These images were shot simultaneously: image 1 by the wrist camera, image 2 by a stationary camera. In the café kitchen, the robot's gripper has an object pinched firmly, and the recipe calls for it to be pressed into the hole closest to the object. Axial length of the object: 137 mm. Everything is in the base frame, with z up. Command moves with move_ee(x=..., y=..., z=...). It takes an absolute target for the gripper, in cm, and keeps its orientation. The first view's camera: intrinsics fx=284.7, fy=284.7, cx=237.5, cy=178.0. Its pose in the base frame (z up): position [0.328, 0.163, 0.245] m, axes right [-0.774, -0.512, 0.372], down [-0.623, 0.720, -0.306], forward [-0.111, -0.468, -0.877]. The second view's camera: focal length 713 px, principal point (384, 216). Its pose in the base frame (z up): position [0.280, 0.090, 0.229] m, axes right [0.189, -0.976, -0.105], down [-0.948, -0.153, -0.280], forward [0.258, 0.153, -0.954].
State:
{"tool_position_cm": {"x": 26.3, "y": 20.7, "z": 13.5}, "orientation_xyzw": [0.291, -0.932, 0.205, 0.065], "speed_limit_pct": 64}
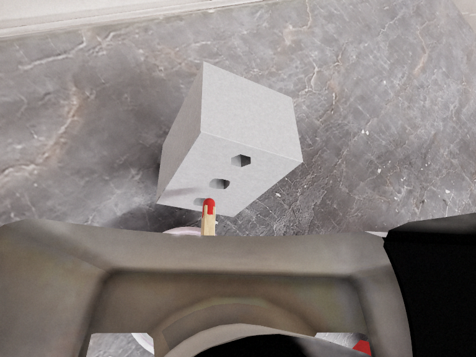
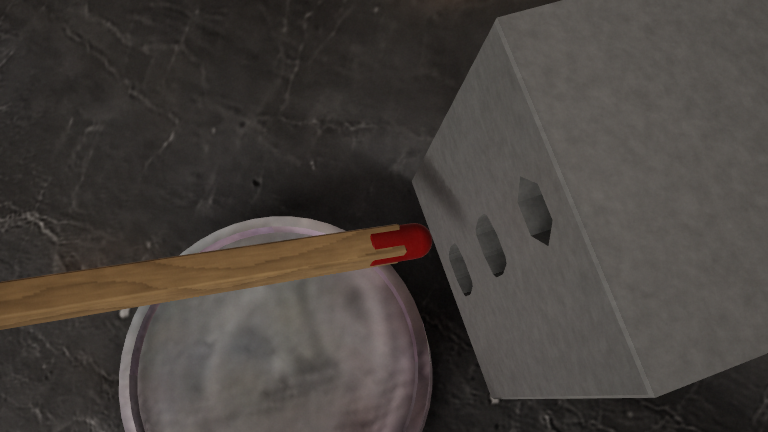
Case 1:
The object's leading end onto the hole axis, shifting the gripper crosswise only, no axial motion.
move_ee(x=25.8, y=20.4, z=13.6)
